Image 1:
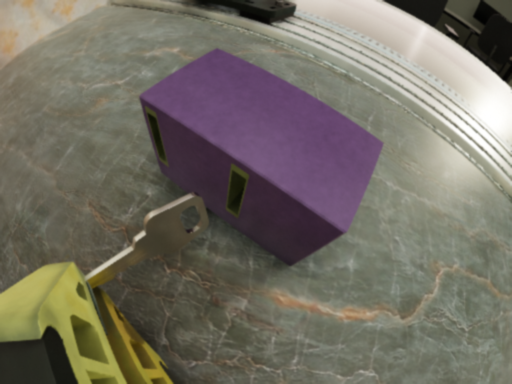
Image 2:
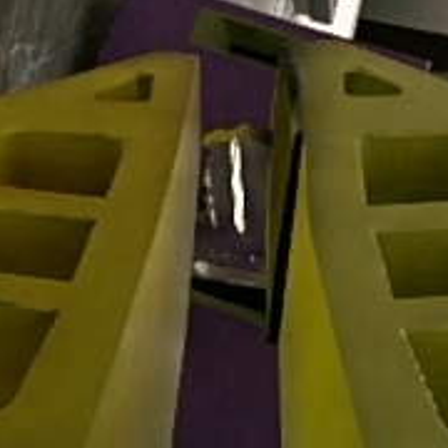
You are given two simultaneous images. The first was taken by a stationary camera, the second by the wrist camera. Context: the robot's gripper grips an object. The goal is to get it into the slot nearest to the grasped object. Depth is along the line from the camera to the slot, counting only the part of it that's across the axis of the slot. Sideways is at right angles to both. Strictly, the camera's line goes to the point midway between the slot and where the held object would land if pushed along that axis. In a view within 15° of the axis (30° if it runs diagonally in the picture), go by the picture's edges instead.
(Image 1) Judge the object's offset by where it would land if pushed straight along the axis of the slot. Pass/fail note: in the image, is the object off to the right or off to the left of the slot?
Off to the left
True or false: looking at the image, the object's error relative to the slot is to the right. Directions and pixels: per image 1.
False
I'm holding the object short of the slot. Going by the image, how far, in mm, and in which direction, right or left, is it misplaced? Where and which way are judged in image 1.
4.6 mm, left
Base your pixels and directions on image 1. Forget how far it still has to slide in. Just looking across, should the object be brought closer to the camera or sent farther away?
farther away
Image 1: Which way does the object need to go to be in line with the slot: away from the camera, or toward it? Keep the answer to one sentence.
It needs to go away from the camera.
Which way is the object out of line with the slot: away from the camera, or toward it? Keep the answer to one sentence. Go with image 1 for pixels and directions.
It is out of line toward the camera.
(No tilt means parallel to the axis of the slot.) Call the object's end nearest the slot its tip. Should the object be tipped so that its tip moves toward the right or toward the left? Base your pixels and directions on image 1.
Its tip should move toward the left.
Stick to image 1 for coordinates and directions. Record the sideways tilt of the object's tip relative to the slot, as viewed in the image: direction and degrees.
Right, 17°
